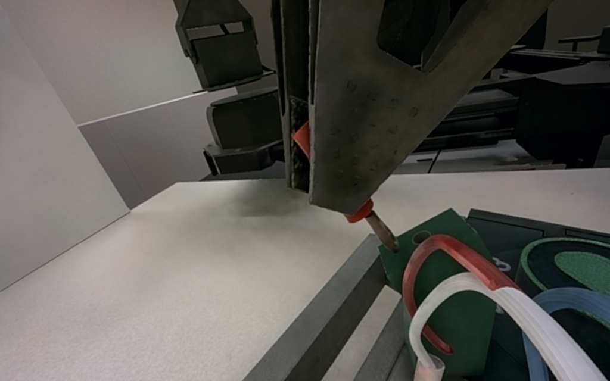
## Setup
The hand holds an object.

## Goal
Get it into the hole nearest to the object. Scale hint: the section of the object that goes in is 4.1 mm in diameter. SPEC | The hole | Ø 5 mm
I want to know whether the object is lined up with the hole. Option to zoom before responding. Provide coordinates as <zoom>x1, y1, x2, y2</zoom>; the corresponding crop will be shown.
<zoom>330, 190, 440, 300</zoom>
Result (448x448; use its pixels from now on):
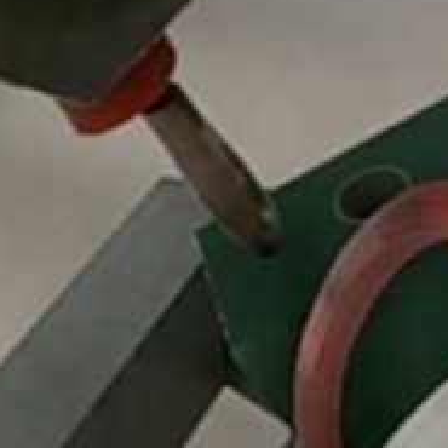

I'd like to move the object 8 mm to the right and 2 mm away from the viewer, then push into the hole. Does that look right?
Yes. It's already straight, so go ahead.
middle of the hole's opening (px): [371, 194]
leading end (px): [269, 245]
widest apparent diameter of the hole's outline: 72 px
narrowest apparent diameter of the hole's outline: 45 px
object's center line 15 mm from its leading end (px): [158, 90]
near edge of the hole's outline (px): [387, 213]
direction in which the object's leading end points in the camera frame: [0.59, 0.76, 0.27]
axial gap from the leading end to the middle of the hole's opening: 2 mm
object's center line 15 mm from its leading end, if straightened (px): [156, 92]
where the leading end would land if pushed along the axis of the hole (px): [285, 268]
